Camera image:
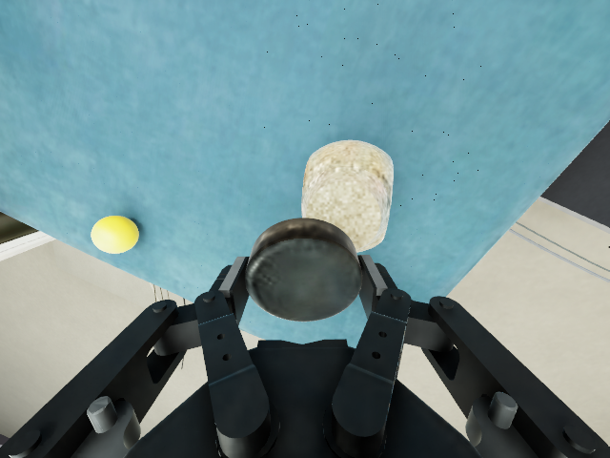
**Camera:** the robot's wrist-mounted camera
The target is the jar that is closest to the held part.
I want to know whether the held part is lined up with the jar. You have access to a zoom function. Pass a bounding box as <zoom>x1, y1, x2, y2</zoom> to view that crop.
<zoom>230, 160, 420, 350</zoom>
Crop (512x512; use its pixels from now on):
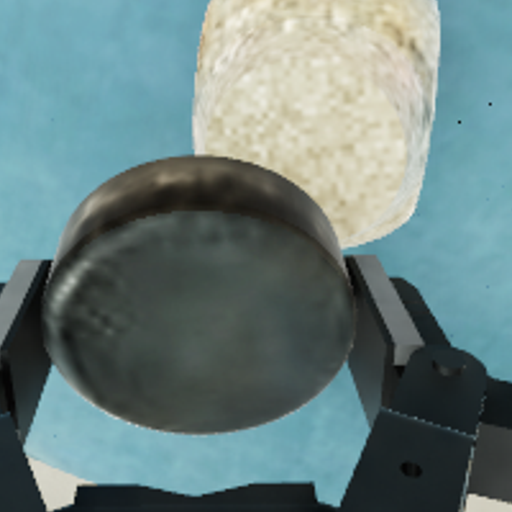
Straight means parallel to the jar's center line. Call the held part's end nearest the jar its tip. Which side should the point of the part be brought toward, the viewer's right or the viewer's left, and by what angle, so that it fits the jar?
The viewer's right, 14°
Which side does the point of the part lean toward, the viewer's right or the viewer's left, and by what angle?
The viewer's left, 14°
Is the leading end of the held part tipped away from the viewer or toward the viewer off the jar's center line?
Toward
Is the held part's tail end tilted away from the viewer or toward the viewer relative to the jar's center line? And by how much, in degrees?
Away, 6°
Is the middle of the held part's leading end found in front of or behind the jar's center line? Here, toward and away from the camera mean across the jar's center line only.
Behind
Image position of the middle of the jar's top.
(302, 157)
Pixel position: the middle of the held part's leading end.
(199, 277)
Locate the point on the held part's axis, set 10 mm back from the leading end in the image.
(198, 307)
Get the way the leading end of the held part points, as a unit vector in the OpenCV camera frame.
[0.00, -0.55, 0.84]
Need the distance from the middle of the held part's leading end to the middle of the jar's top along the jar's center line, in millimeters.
41.1 mm
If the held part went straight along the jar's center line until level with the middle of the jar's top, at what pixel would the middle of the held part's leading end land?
(230, 200)
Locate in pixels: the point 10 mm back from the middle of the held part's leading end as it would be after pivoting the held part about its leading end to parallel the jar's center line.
(189, 301)
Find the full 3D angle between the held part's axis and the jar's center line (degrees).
15°
